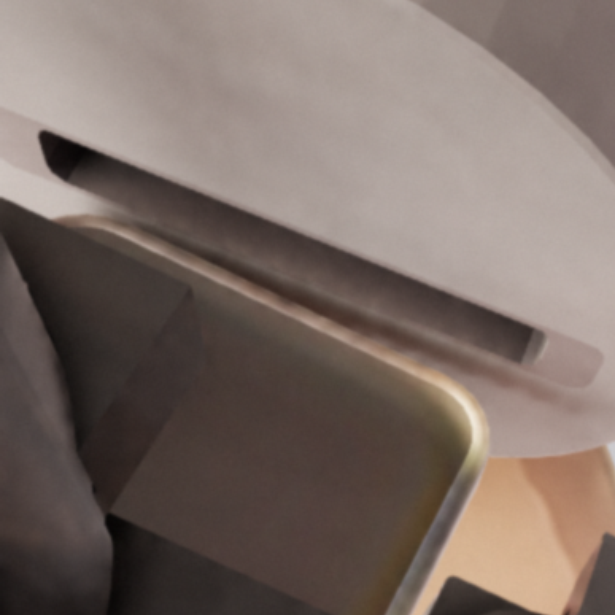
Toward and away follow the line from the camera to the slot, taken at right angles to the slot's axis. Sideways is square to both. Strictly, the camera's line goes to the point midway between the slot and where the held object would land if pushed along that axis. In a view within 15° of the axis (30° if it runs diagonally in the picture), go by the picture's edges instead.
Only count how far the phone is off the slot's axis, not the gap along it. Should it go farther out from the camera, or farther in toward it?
Farther in toward the camera, 11.3 mm.
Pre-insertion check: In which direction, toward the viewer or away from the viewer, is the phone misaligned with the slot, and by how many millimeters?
Away from the viewer, 11.3 mm
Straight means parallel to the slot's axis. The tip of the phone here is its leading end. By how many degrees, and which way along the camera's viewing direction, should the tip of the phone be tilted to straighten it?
5° toward the camera
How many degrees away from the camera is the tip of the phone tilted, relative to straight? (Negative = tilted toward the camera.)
5°
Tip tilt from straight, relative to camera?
5° away from the camera.
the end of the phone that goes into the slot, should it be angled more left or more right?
left
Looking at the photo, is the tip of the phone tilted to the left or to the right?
To the right.
